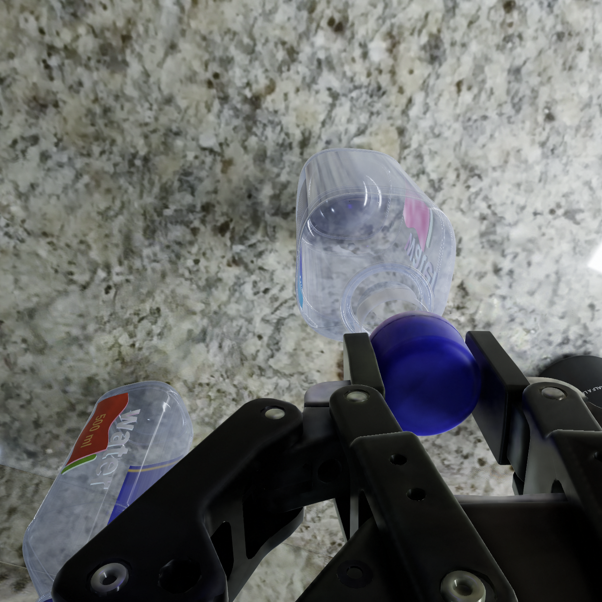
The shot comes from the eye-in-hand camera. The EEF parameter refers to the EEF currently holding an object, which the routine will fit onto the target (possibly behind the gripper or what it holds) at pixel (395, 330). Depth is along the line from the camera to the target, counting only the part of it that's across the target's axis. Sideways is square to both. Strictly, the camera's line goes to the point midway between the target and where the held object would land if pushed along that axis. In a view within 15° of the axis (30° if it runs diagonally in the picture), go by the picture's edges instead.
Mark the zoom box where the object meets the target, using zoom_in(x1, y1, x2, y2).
zoom_in(310, 260, 490, 440)
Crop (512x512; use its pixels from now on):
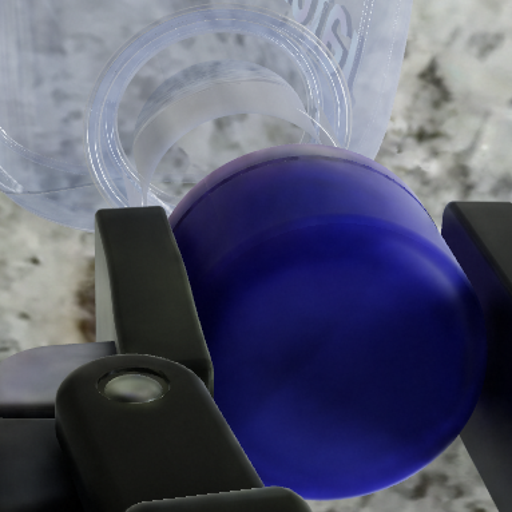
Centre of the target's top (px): (242, 200)
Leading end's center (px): (294, 278)
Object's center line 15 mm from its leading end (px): (321, 342)
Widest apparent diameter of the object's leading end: 293 px
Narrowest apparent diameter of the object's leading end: 261 px
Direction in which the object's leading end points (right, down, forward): [0.01, -0.32, 0.95]
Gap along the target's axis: 13.3 mm
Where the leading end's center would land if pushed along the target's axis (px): (271, 220)
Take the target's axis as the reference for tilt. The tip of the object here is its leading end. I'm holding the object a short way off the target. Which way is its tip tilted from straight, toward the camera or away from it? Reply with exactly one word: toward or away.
away
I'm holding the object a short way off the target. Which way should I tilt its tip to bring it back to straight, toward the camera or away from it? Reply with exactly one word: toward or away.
toward
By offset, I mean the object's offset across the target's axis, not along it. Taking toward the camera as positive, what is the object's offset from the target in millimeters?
-3.6 mm
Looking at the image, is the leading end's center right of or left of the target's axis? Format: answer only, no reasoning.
Right
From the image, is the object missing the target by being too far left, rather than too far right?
No
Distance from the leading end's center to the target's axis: 4.3 mm
